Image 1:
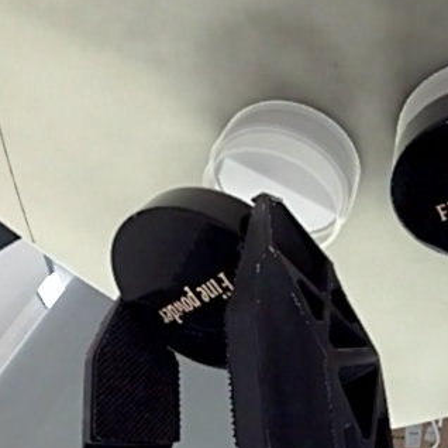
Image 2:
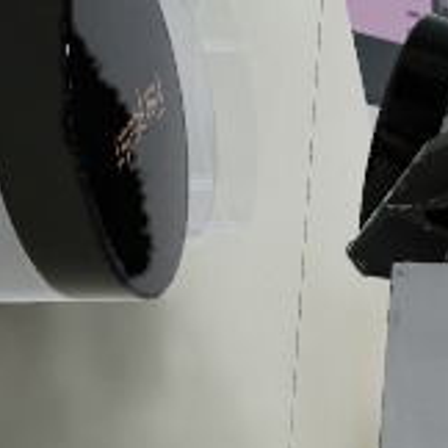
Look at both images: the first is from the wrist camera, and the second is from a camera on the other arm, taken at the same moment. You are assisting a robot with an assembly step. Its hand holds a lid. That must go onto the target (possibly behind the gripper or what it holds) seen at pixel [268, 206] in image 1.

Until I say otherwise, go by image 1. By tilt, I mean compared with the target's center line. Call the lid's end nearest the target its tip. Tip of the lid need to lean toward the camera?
Yes
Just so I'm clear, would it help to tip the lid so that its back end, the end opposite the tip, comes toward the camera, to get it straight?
No
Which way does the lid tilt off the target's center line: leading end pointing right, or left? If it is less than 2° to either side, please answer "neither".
right
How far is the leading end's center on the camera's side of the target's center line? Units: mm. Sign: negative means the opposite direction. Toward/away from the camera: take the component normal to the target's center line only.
4.8
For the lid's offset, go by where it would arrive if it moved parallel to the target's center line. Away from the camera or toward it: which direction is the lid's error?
Toward the camera.
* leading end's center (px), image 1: (213, 274)
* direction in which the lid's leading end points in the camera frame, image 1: [0.48, -0.37, 0.79]
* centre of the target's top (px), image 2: (231, 112)
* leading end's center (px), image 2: (401, 147)
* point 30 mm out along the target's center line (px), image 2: (383, 110)
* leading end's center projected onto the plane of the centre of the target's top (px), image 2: (236, 149)
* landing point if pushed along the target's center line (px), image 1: (258, 190)
